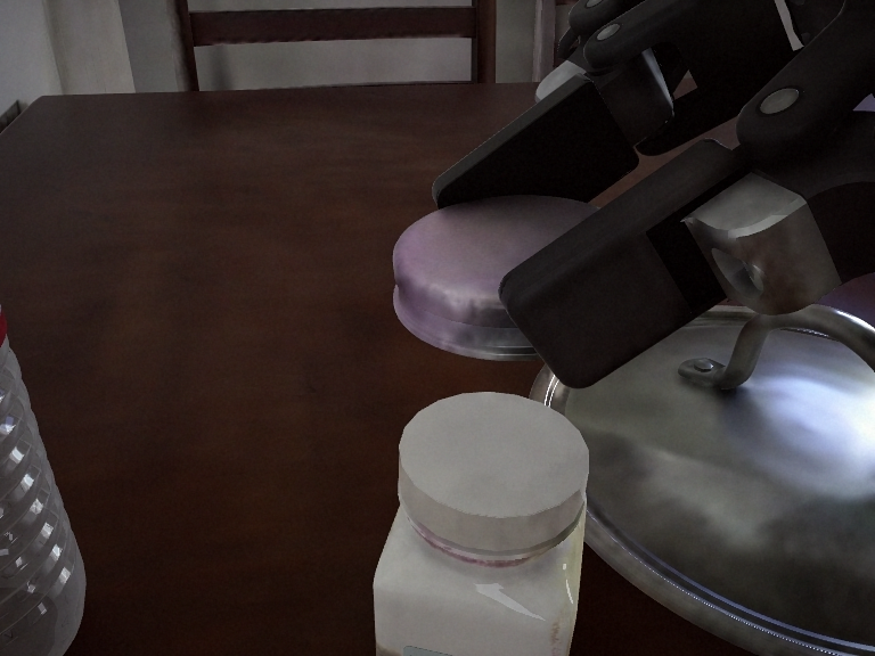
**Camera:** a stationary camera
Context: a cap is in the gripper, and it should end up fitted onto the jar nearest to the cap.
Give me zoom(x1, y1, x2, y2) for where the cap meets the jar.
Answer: zoom(290, 186, 760, 656)
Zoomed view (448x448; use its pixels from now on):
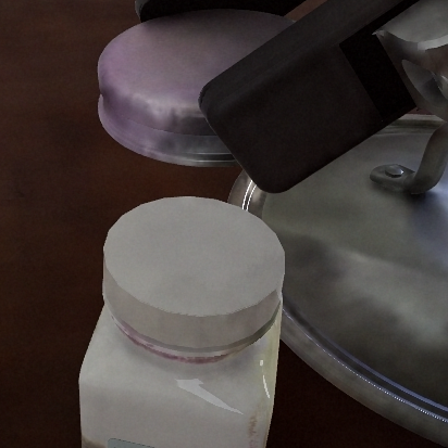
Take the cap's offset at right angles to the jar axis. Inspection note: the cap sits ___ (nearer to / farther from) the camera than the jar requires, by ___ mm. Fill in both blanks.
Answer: Farther from, 0.9 mm
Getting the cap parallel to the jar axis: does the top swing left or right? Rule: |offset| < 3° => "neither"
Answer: Right
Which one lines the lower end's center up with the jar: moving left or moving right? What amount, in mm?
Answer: 1.8 mm left
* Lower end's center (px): (215, 103)
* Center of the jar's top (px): (194, 249)
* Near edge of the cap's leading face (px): (210, 169)
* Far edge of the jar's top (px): (198, 196)
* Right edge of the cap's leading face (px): (337, 102)
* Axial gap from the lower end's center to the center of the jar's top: 35.4 mm
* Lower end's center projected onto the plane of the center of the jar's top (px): (202, 247)
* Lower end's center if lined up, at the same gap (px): (205, 104)
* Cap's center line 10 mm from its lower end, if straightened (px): (219, 54)
